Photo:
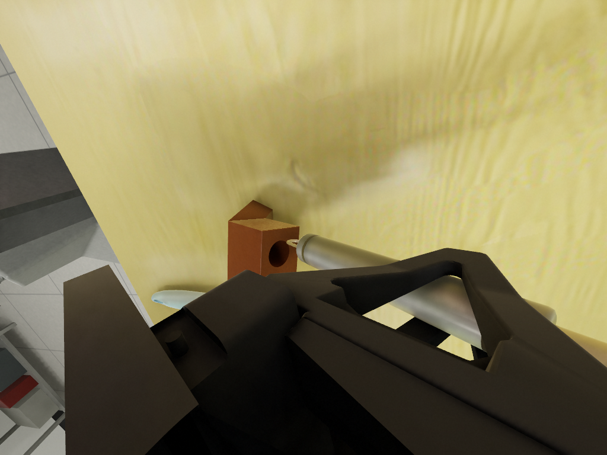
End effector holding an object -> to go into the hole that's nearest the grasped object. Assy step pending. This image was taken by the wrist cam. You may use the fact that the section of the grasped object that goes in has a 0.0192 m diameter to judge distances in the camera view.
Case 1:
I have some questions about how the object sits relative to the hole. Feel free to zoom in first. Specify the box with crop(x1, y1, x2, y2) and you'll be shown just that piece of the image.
crop(260, 190, 400, 330)
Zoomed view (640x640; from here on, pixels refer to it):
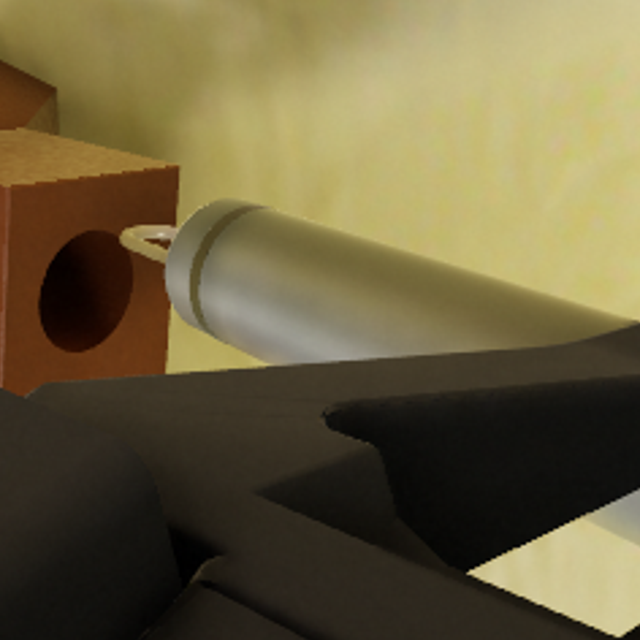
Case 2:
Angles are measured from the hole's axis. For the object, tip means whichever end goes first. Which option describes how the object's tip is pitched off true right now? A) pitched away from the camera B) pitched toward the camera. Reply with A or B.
A
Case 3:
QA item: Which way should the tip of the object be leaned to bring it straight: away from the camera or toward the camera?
The tip should be leaned 12° toward the camera.
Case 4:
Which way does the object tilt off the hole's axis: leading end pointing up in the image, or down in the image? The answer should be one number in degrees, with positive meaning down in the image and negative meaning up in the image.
-3
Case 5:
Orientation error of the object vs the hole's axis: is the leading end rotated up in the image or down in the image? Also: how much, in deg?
Up, 3°
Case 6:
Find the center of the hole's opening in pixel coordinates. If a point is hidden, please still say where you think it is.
(88, 291)
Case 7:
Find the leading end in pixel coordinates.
(138, 231)
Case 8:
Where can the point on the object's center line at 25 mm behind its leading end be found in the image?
(235, 270)
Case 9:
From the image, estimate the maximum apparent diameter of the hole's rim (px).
127 px
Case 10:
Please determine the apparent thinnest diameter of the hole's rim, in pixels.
88 px
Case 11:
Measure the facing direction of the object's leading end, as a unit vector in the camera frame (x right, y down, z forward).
[-0.58, -0.17, 0.80]
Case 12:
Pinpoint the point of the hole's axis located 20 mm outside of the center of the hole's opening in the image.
(178, 324)
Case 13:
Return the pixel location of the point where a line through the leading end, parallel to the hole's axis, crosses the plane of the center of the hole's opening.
(98, 219)
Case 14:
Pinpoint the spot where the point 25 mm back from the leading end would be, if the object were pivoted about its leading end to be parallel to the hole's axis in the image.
(263, 268)
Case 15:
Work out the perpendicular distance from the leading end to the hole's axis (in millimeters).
11.8 mm
